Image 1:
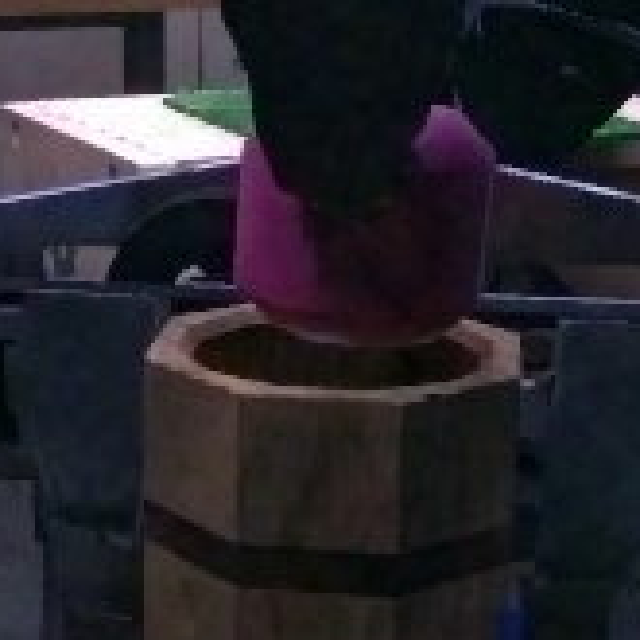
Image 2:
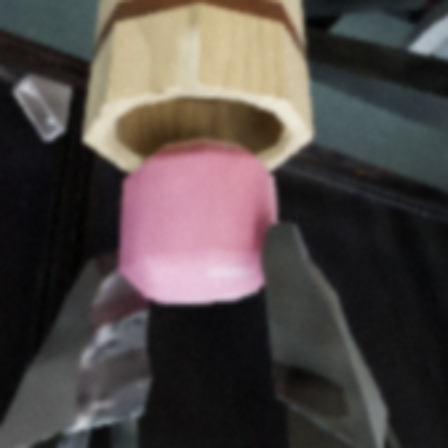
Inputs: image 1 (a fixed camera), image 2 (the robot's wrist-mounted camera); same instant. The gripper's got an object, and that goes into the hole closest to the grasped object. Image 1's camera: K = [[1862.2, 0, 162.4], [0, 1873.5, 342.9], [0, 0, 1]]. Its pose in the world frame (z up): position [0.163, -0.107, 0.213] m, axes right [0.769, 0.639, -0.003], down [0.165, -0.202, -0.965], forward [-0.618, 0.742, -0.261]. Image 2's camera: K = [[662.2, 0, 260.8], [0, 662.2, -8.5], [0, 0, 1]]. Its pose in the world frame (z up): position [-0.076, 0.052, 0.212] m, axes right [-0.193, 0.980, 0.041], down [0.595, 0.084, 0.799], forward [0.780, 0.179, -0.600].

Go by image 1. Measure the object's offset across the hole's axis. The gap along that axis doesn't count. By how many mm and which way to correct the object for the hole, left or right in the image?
1.9 mm left
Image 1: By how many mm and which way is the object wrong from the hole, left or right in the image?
1.9 mm right
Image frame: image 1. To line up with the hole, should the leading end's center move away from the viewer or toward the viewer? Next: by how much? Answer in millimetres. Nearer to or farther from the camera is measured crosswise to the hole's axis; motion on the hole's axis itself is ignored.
Away, 0.8 mm
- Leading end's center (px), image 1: (354,325)
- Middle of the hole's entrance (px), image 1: (337,346)
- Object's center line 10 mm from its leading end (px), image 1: (362,239)
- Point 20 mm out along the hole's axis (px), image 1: (341,174)
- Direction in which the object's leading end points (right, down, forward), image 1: [-0.06, 0.96, 0.27]
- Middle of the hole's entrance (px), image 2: (199,139)
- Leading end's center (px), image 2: (199,157)
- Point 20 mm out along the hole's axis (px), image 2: (197,244)
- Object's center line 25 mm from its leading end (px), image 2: (201,294)
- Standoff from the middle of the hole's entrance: 2.7 mm
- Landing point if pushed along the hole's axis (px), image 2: (200,144)
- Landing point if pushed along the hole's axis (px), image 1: (354,348)
